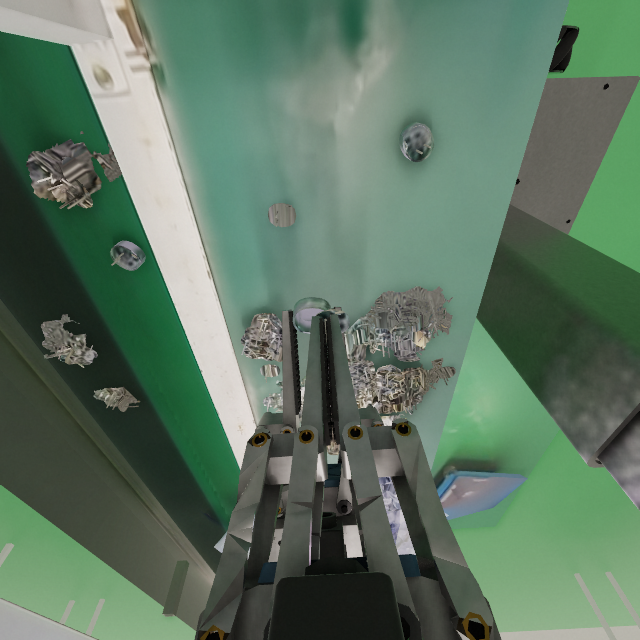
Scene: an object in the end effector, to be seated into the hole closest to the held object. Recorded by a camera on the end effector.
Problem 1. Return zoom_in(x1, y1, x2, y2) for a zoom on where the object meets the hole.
zoom_in(270, 230, 410, 370)
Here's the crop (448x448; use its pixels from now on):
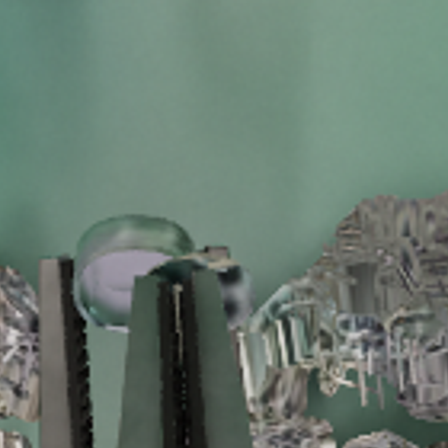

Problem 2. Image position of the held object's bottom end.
(196, 295)

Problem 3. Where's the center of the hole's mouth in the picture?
(135, 290)

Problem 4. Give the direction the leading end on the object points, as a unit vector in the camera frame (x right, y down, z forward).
[-0.02, -0.57, 0.82]

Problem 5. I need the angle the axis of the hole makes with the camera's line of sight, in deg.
36°

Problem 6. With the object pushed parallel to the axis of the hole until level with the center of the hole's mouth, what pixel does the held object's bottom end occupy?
(194, 275)

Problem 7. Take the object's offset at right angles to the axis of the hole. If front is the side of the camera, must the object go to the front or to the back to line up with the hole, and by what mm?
To the back, 3.0 mm.
